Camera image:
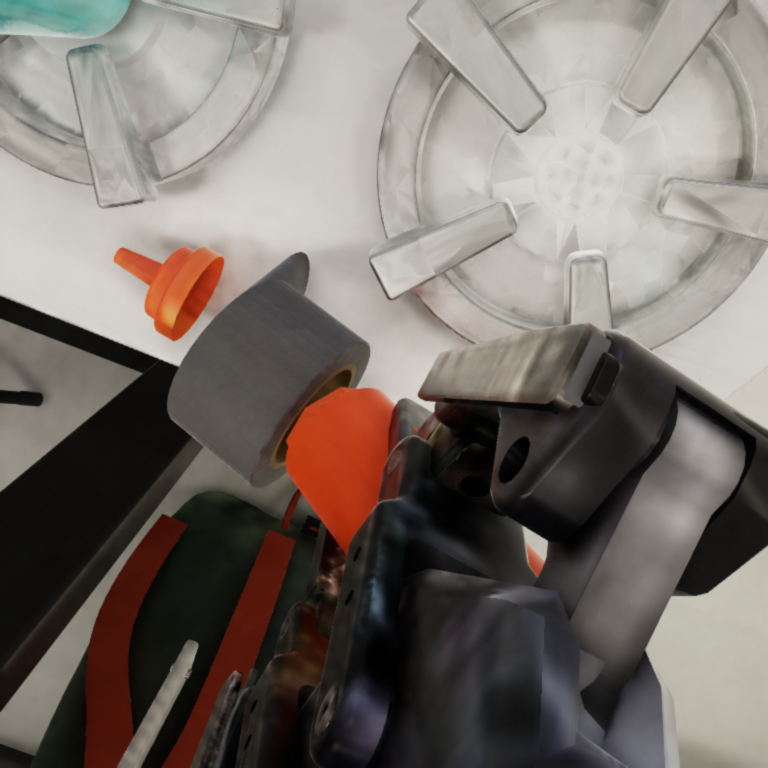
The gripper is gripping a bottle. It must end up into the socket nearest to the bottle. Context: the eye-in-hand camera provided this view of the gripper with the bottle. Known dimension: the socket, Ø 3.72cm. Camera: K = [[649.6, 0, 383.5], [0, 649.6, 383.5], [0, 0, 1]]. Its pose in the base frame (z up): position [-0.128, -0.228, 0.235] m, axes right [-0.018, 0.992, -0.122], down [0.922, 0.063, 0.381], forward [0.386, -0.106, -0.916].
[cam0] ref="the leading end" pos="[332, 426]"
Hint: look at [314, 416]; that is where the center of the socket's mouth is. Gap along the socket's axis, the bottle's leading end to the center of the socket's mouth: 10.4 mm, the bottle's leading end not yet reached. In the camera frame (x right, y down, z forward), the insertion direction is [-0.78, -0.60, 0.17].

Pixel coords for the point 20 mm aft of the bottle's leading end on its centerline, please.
[370, 474]
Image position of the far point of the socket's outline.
[324, 424]
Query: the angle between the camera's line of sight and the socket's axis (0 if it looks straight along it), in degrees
77°
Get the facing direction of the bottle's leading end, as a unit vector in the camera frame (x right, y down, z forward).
[-0.56, -0.60, 0.57]
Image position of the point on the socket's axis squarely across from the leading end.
[339, 436]
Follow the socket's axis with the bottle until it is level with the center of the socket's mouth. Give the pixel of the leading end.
[304, 405]
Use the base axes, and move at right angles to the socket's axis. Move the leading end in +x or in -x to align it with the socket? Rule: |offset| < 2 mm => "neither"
+x
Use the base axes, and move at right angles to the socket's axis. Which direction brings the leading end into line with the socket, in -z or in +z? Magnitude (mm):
-z, 15.9 mm
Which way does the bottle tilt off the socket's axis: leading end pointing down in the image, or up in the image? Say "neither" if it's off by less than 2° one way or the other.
up
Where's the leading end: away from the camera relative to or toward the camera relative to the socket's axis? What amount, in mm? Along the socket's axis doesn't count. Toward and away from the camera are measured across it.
toward, 19.5 mm
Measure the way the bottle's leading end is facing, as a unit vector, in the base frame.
[-0.32, -0.65, -0.69]
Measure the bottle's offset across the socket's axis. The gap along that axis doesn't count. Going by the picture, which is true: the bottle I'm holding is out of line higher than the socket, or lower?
higher
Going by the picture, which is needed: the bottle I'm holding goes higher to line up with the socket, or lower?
lower
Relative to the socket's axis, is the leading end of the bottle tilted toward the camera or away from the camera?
away
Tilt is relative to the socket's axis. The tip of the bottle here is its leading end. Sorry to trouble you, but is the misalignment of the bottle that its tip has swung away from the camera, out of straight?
Yes
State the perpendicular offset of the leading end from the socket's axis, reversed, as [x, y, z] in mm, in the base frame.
[11.3, -0.8, -15.9]
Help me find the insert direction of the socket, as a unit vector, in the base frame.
[-0.47, -0.83, -0.29]
